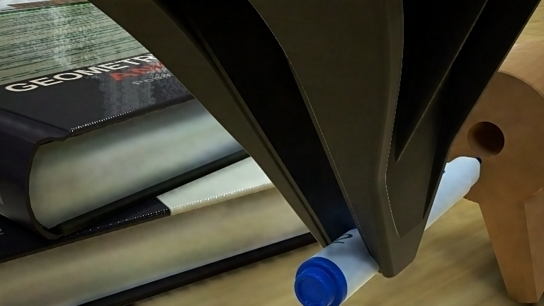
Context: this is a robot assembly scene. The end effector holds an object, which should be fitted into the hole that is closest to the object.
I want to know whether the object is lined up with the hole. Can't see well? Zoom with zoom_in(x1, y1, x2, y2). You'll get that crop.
zoom_in(390, 70, 520, 200)
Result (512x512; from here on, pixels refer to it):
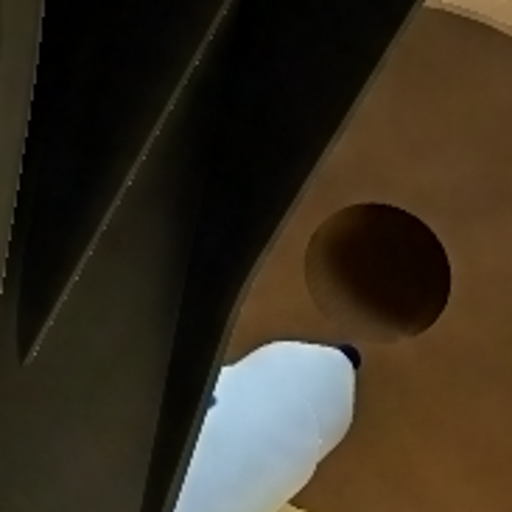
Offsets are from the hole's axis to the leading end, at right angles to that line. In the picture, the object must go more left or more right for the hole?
More left
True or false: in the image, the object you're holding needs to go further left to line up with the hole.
True
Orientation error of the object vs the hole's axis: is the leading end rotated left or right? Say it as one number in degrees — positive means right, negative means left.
-1
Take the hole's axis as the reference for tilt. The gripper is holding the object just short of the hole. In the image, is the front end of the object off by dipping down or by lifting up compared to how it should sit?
down
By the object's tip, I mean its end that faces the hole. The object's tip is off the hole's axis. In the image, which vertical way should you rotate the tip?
Up
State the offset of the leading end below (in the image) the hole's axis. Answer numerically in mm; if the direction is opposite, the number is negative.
3.6
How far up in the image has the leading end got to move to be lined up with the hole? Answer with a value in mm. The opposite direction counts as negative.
3.6
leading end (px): (348, 356)
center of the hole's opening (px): (376, 273)
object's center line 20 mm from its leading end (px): (258, 426)
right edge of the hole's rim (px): (450, 288)
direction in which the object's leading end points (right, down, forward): [0.57, -0.24, 0.79]
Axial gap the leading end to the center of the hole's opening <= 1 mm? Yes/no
no
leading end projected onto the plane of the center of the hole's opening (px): (388, 320)
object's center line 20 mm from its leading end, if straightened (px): (251, 442)
